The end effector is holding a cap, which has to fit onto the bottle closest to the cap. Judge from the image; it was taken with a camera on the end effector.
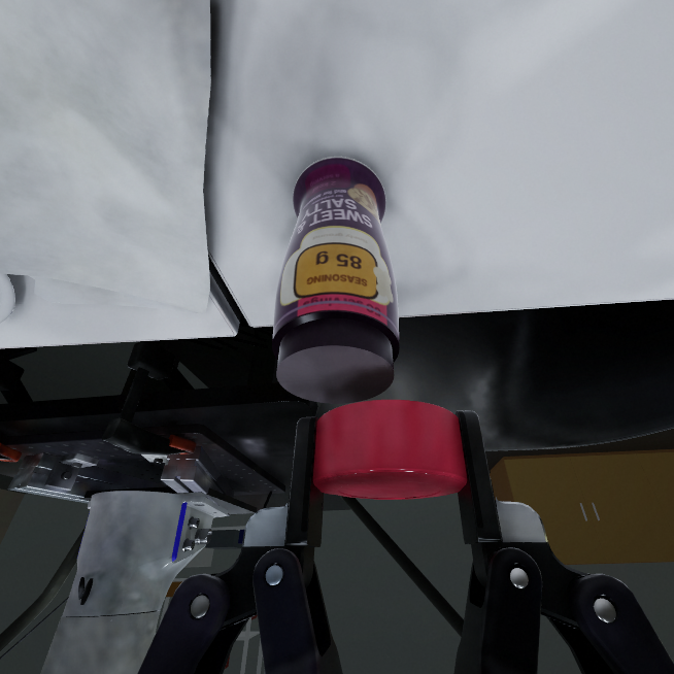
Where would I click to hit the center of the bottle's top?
(335, 379)
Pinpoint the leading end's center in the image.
(387, 427)
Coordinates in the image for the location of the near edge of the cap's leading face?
(392, 398)
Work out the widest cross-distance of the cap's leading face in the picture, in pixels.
143 px
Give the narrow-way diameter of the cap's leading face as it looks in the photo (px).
48 px
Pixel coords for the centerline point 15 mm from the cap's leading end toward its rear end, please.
(388, 471)
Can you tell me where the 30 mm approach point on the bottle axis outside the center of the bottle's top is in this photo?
(334, 462)
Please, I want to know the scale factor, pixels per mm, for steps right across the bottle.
2.8
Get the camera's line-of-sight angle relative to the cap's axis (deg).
71 degrees
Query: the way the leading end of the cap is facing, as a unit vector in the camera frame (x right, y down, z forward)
[0.01, -0.86, 0.51]
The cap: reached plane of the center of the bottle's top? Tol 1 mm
no
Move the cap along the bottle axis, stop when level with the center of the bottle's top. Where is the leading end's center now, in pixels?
(384, 386)
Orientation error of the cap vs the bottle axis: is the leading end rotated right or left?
right
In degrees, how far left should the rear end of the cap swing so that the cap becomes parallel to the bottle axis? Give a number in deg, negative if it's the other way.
-2
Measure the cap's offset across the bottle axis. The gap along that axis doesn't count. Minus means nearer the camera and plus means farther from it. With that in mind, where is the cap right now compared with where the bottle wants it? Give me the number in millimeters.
+6.3 mm
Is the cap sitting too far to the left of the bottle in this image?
No
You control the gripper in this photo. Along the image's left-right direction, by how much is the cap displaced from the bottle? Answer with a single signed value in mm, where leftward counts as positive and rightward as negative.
-17.9 mm
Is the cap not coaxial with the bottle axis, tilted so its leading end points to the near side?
yes
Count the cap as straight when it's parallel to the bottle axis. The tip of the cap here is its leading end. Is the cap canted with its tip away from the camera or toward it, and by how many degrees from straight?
Tip toward the camera, 2°
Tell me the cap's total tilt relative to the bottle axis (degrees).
3 degrees
